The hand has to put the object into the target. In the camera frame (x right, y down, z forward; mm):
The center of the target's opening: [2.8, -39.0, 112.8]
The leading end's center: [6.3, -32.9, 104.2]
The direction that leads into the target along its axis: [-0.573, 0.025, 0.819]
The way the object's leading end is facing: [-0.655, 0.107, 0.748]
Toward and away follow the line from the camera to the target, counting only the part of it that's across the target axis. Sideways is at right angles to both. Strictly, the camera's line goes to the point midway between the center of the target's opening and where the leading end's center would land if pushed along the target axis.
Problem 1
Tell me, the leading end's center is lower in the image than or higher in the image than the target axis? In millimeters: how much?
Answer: lower, 4.4 mm
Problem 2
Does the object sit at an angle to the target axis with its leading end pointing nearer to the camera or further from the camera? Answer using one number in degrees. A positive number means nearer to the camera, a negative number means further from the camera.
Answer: +8
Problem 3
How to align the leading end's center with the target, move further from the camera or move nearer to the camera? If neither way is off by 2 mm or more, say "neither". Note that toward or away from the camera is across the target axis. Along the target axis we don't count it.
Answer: further
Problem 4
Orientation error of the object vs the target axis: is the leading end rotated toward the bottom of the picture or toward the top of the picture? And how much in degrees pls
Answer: down, 1°
